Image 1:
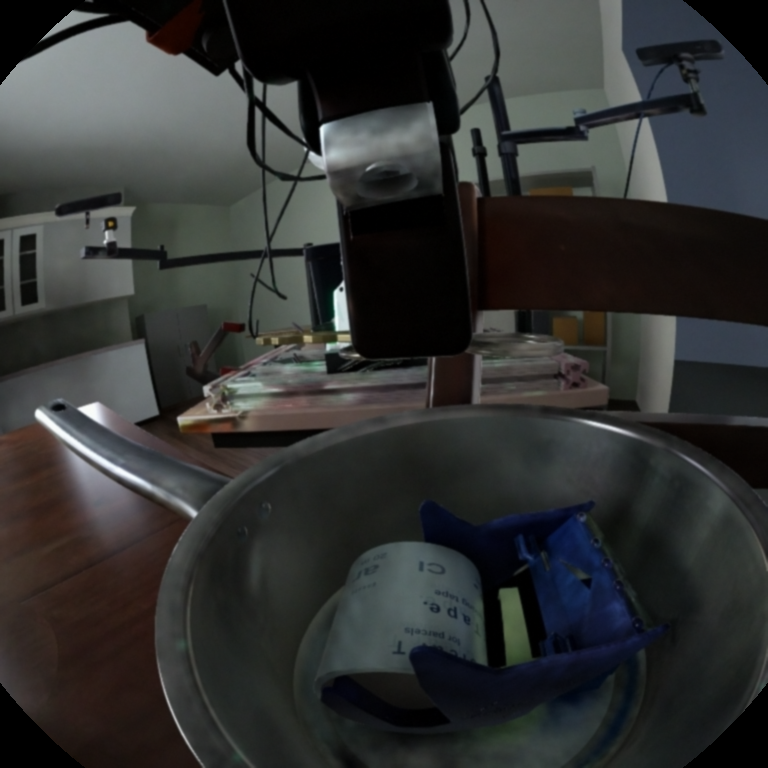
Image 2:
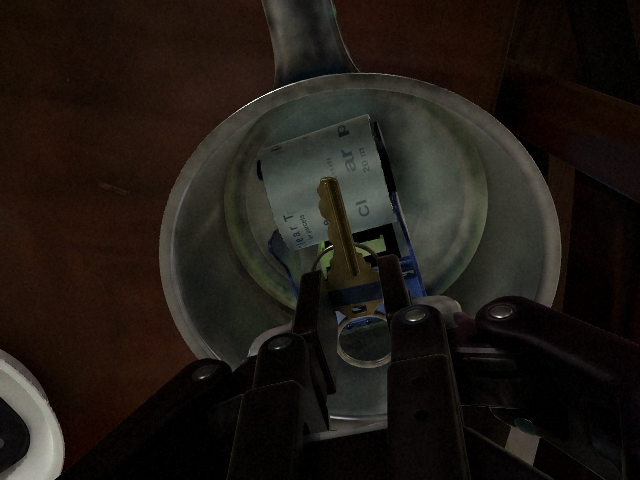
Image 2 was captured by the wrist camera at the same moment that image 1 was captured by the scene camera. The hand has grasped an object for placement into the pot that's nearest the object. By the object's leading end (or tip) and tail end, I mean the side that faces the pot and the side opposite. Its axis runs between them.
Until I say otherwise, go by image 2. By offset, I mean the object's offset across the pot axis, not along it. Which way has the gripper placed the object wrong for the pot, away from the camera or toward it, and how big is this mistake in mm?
Toward the camera, 9.3 mm.

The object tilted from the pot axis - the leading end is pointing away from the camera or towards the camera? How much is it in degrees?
towards, 3°

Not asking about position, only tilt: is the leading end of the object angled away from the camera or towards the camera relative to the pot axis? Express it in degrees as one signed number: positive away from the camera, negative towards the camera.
-3

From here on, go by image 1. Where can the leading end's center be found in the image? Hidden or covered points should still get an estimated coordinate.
[451, 352]

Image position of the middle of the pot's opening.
[493, 503]

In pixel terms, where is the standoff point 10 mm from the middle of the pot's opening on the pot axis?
[495, 467]

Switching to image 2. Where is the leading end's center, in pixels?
[358, 305]

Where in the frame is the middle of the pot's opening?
[356, 277]

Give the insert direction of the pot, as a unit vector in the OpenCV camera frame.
[0.04, -0.41, 0.91]

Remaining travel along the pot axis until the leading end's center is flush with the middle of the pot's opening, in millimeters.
36.0 mm

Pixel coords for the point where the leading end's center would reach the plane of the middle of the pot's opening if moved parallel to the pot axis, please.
[356, 256]

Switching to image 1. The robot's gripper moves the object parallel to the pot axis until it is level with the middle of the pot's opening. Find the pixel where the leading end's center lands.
[455, 499]

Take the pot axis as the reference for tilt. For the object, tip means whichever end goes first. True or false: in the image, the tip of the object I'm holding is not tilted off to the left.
False
